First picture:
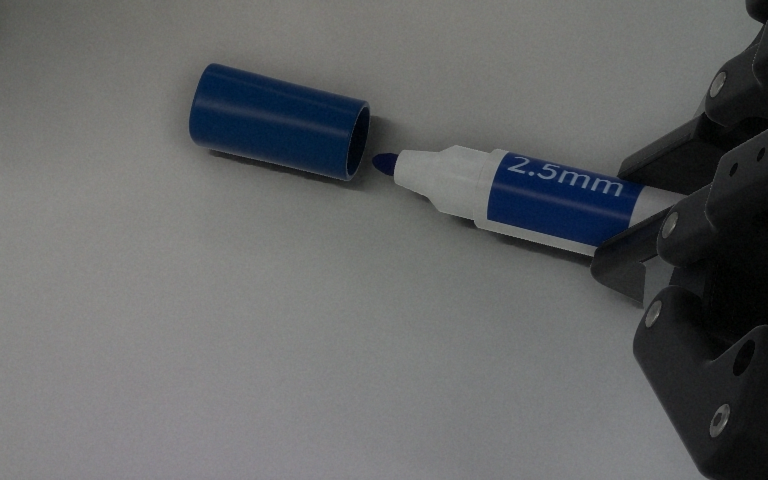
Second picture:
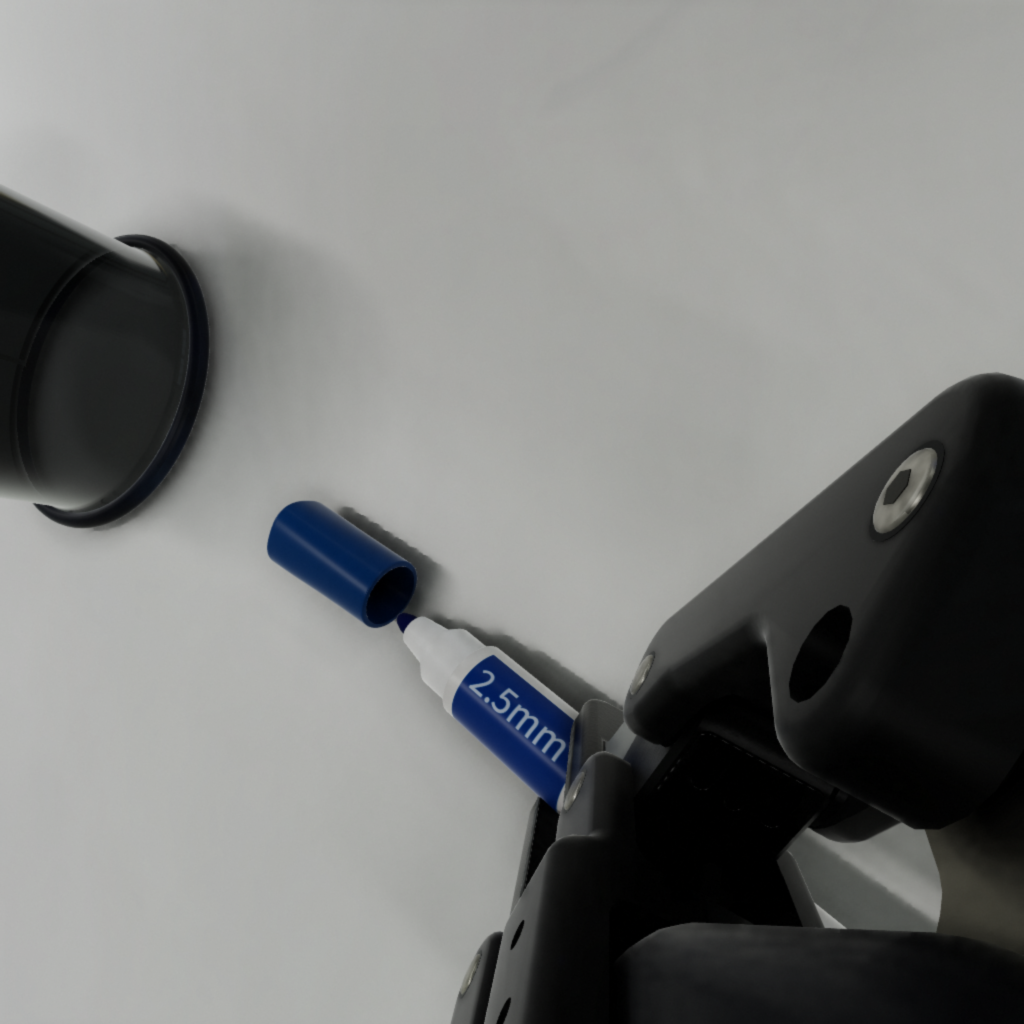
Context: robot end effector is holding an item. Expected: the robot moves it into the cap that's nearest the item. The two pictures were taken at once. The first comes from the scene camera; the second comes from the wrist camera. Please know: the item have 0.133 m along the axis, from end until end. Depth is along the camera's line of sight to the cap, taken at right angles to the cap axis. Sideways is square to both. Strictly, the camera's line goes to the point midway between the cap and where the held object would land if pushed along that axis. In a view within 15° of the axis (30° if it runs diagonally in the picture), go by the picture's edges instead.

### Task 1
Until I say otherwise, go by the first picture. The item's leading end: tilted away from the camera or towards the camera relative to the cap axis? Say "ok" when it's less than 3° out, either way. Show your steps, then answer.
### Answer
If it were straight, the item would be seen about 78° from end-on
It's seen about 71° from end-on
Its back end leans 78 - 71 = 7° towards the camera, so its leading end points away from the camera
Answer: Away
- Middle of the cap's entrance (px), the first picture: (358, 141)
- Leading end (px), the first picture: (372, 159)
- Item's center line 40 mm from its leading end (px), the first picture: (565, 207)
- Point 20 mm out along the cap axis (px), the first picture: (456, 164)
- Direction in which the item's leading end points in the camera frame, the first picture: [-0.92, -0.24, 0.31]
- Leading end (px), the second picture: (398, 615)
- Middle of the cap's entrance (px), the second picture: (390, 595)
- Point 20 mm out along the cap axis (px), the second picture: (459, 642)
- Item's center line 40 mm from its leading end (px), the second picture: (529, 728)
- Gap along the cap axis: 3.7 mm
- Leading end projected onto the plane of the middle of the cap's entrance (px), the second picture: (387, 607)
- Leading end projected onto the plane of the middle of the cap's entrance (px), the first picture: (354, 155)
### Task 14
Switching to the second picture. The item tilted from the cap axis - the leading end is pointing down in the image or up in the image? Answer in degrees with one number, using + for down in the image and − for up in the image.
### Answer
-5
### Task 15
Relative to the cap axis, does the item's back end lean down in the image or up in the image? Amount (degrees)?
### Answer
Down, 5°
